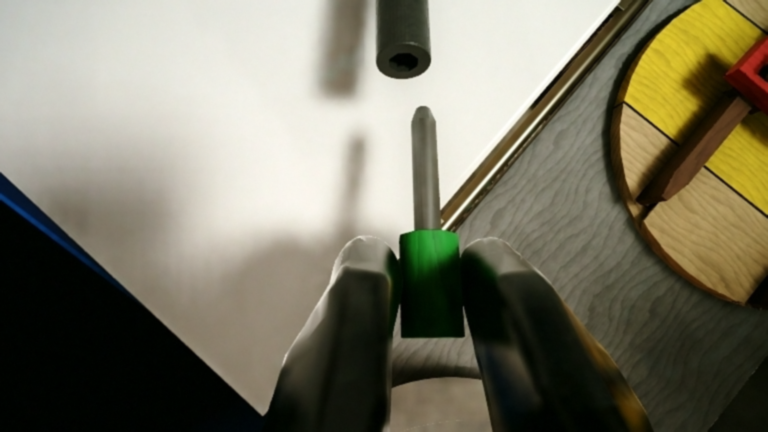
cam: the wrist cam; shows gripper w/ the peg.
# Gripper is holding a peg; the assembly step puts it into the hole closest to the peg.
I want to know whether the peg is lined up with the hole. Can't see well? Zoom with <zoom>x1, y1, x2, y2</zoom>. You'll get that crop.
<zoom>350, 30, 550, 230</zoom>
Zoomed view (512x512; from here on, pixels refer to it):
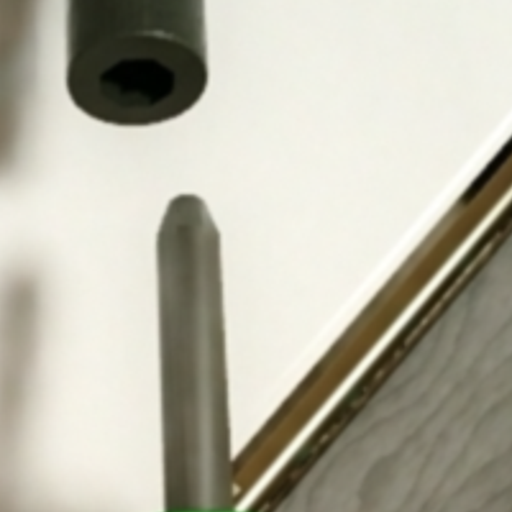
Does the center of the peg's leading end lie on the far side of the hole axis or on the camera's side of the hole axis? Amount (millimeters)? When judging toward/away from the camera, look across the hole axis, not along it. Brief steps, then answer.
Leading end at (185, 202), hole at (137, 83)
Gap along the axis ≈ 10.4 mm
Pushed straight in, it lands at (182, 123)
Its miss has a component of 42.3 px away from the camera
Scale that way ≈ 5.48 px/mm
Offset = 42.3 / 5.48 = 7.7 mm
So: far side, 7.7 mm
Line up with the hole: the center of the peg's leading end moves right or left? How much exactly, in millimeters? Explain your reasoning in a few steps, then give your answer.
Leading end at (185, 202), hole at (137, 83)
Gap along the axis ≈ 10.4 mm
Pushed straight in, it lands at (182, 123)
Its miss has a component of 43.9 px right
Scale that way ≈ 8.85 px/mm
Offset = 43.9 / 8.85 = 5.0 mm
So: left, 5.0 mm
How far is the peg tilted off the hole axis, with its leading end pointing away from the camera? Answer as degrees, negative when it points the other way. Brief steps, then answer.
If it were straight, the peg would be seen about 59° from end-on
It's seen about 58° from end-on
Its back end leans 59 - 58 = 1° towards the camera, so its leading end points away from the camera
So: 1
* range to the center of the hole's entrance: 12.1 cm
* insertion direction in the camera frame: [-0.01, -0.96, 0.28]
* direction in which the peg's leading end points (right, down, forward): [-0.01, -0.95, 0.30]
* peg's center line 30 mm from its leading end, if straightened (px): (196, 453)
